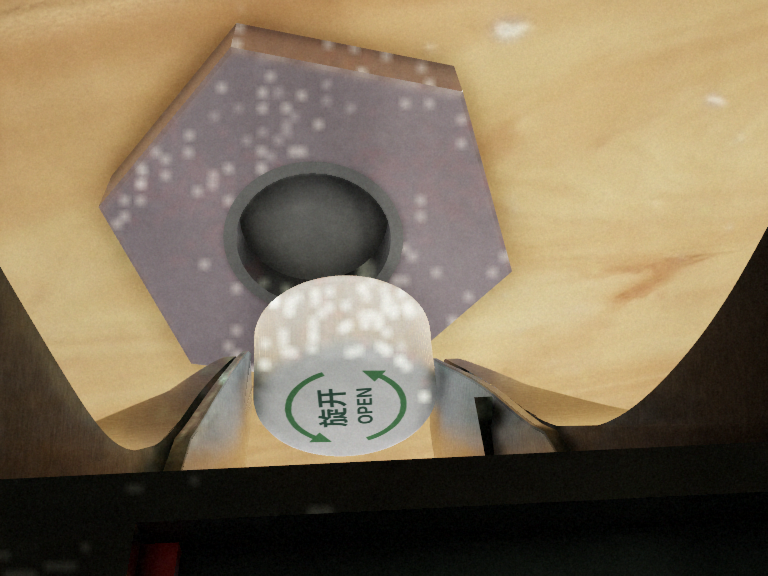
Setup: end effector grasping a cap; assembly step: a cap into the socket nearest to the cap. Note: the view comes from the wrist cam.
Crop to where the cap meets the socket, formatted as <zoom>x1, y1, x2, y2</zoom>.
<zoom>120, 30, 550, 460</zoom>
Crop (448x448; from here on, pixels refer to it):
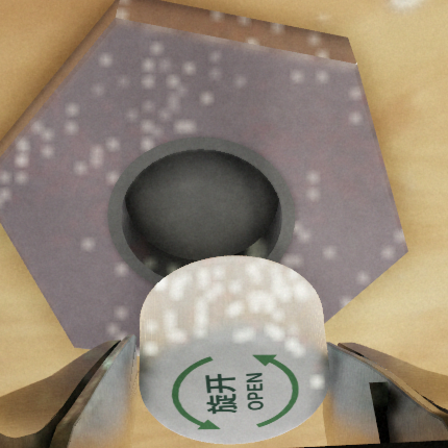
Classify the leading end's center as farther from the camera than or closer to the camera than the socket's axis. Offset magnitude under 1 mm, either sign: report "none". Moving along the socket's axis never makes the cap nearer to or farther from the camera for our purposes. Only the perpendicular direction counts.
none
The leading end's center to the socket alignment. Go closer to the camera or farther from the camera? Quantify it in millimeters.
0.7 mm farther
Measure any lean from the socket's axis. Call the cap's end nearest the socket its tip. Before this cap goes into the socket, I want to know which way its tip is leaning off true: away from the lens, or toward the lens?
Toward the lens
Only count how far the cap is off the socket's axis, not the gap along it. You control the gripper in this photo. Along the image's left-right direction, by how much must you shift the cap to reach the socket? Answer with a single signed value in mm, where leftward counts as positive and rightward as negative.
+5.2 mm
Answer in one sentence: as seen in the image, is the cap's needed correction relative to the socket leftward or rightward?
Its needed correction is leftward.
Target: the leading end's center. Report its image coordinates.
(232, 321)
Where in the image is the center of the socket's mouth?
(202, 221)
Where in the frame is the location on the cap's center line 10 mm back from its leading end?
(234, 367)
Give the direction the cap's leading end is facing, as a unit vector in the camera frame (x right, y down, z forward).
[-0.07, -0.70, 0.71]
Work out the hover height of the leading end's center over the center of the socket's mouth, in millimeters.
32.4
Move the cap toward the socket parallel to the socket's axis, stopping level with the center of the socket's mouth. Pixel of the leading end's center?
(228, 217)
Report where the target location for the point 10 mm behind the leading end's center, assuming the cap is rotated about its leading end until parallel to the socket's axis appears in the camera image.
(233, 360)
